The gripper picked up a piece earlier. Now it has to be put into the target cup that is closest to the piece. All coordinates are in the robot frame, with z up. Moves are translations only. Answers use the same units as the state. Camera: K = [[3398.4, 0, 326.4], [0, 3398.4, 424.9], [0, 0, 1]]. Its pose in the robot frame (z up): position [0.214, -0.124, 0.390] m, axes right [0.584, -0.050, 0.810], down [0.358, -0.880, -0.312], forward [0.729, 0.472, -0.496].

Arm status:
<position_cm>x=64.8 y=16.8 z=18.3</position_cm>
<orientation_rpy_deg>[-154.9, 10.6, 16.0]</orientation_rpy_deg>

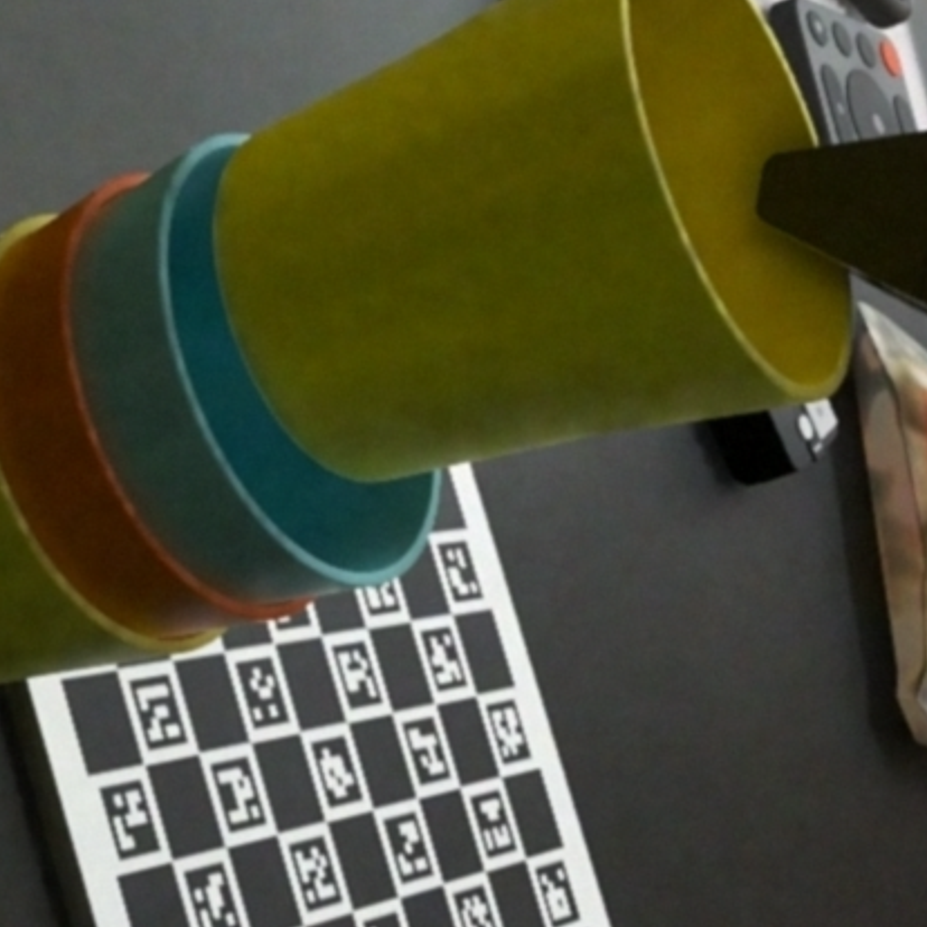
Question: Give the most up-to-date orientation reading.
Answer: [-154.9, 10.6, 16.0]

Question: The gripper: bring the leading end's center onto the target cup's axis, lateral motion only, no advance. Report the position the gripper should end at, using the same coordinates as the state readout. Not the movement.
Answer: x=65.4 y=16.4 z=18.3
